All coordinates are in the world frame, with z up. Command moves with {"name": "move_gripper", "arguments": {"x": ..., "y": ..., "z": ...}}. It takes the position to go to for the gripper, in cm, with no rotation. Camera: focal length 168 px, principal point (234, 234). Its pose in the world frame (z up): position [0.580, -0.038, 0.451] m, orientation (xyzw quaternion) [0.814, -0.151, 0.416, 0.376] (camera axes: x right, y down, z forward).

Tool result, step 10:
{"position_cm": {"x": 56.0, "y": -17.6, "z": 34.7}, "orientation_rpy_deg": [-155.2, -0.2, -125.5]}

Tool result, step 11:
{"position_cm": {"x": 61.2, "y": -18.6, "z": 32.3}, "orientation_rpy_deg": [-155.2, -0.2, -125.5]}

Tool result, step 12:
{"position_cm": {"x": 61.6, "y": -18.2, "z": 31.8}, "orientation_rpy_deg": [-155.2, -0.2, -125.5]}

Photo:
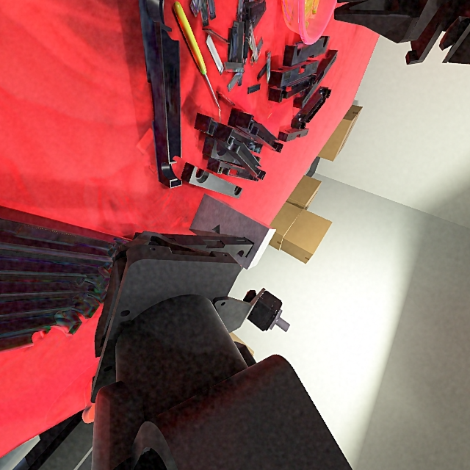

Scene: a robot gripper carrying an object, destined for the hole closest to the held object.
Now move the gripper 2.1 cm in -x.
{"name": "move_gripper", "arguments": {"x": 59.5, "y": -18.2, "z": 31.8}}

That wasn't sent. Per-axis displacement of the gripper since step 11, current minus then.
{"x": 0.4, "y": 0.4, "z": -0.5}
